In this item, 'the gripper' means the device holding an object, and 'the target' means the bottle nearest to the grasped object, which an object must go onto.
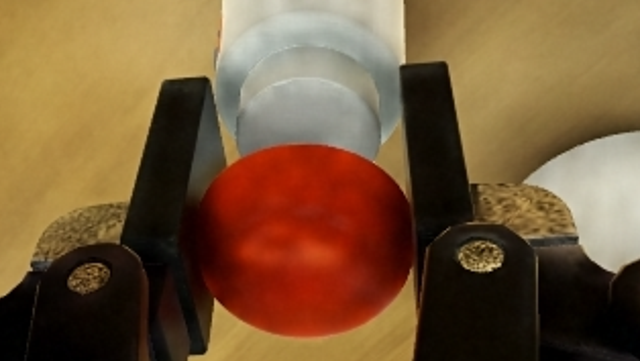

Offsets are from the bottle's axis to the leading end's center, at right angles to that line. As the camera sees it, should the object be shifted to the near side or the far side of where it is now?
the near side
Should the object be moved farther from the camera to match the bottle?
No
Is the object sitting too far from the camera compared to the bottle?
Yes
